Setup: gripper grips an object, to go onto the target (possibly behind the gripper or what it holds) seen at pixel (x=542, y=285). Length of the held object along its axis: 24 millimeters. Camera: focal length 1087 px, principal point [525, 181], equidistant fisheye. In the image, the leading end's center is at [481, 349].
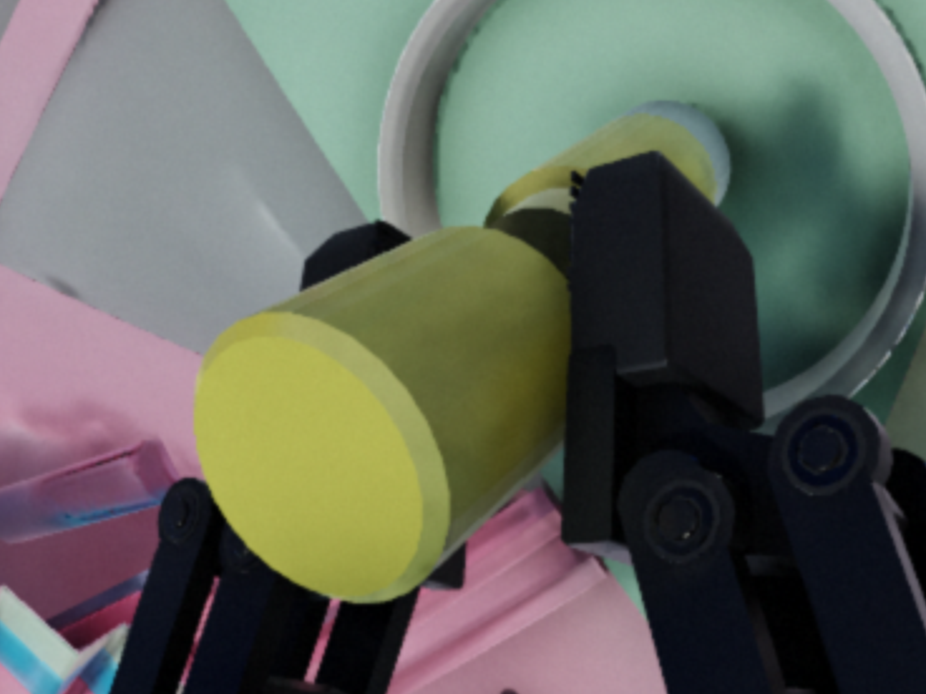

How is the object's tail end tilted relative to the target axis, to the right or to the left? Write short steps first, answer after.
Leading end at [481, 349]
20 mm back along its center line: [336, 447]
If it were straight, that would be at [374, 452]
The difference has a component of 40.9 px to the left
At about 13.79 px/mm, that's 40.9 / 13.79 = 3.0 mm
Its tail end leans asin(3.0 / 20) = 9° that way, so its leading end points to the right
So: Left

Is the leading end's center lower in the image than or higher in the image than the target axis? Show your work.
Leading end at [481, 349], target at [542, 285]
Gap along the axis ≈ 21.9 mm
Pushed straight on, it lands at [557, 274]
Its miss has a component of 13.4 px toward the top of the picture
Scale that way ≈ 9.55 px/mm
Offset = 13.4 / 9.55 = 1.4 mm
So: Higher
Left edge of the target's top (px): [465, 278]
